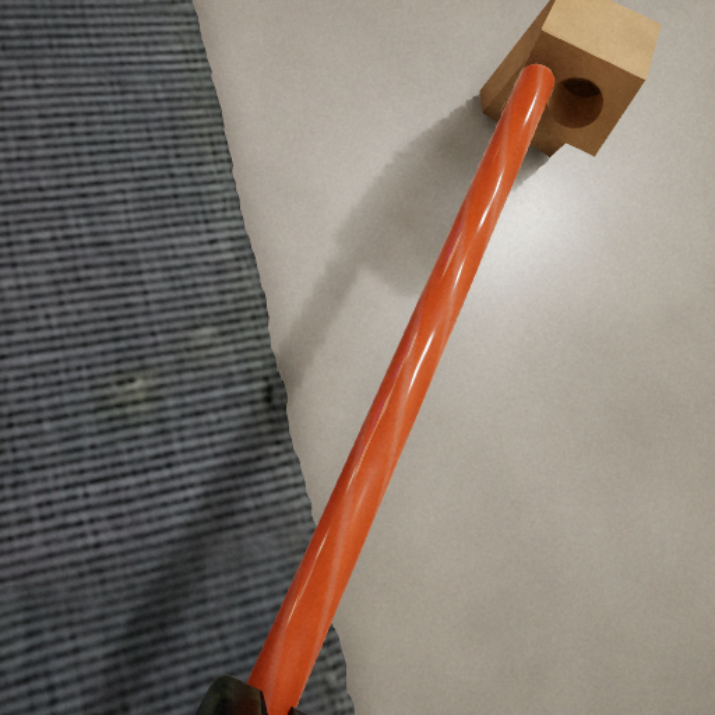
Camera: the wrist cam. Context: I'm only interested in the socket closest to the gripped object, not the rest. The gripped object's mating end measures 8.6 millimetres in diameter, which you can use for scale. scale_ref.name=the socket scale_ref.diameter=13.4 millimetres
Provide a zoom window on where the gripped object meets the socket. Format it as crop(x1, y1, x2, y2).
crop(460, 0, 700, 240)
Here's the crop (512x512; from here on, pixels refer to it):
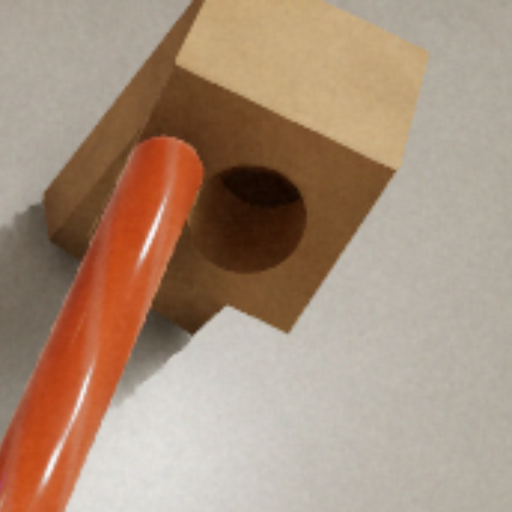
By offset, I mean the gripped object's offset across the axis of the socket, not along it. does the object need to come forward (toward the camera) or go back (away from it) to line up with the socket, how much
back, 5.6 mm
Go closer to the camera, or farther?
Farther.
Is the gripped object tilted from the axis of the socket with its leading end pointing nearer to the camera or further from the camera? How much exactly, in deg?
Nearer, 13.3°
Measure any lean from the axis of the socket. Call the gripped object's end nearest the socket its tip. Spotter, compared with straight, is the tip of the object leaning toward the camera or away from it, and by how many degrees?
Toward the camera, 13.3°
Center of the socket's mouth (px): x=246, y=220
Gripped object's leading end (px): x=166, y=167
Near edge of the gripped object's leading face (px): x=177, y=136
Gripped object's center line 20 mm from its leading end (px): x=113, y=290
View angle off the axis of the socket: 28.2°
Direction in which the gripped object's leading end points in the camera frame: [0.39, -0.82, 0.41]
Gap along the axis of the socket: 5.4 mm
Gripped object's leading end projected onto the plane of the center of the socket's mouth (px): x=176, y=145
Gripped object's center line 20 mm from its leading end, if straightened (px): x=125, y=255
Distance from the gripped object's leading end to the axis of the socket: 12.2 mm
